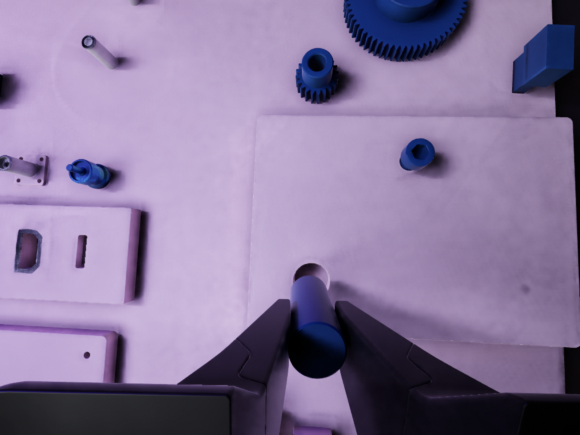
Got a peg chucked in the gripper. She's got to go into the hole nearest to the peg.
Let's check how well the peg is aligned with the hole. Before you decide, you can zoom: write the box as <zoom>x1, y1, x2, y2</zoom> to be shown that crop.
<zoom>240, 260, 380, 400</zoom>
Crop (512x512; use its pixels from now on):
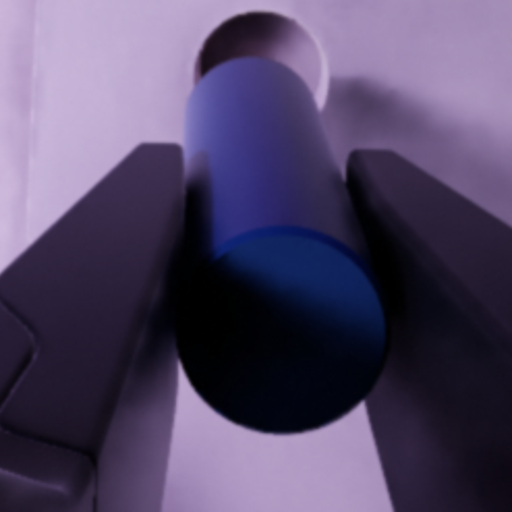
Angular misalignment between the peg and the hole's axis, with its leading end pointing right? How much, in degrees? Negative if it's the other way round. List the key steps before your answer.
Leading end at [251, 122]
30 mm back along its center line: [266, 226]
If it were straight, that would be at [249, 176]
The difference has a component of 16.8 px right
At about 11.08 px/mm, that's 16.8 / 11.08 = 1.5 mm
Its back end leans asin(1.5 / 30) = 3° that way, so its leading end points left
Answer: -3
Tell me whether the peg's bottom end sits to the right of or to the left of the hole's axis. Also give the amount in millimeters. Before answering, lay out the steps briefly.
Leading end at [251, 122], hole at [261, 78]
Gap along the axis ≈ 14.1 mm
Pushed straight in, it lands at [251, 104]
Its miss has a component of 9.6 px left
Scale that way ≈ 7.72 px/mm
Offset = 9.6 / 7.72 = 1.2 mm
Answer: Left, 1.2 mm
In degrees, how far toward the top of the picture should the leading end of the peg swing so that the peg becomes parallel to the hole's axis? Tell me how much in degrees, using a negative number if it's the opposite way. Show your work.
Leading end at [251, 122]
30 mm back along its center line: [266, 226]
If it were straight, that would be at [249, 176]
The difference has a component of 50.6 px toward the bottom of the picture
At about 11.31 px/mm, that's 50.6 / 11.31 = 4.5 mm
Its back end leans asin(4.5 / 30) = 9° that way, so its leading end points toward the top of the picture
Answer: -9
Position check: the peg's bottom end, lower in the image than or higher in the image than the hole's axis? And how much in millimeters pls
Lower, 3.3 mm
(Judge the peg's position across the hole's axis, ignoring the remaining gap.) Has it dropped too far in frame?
Yes
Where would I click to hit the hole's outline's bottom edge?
[261, 146]
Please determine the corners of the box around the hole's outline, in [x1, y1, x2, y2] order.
[195, 12, 327, 145]
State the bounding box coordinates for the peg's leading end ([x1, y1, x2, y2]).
[183, 55, 318, 188]
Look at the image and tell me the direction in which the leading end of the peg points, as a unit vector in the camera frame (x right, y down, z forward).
[0.01, -0.07, 1.00]
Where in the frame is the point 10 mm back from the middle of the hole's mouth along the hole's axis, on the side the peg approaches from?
[261, 88]
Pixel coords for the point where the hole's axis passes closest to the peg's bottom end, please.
[261, 93]
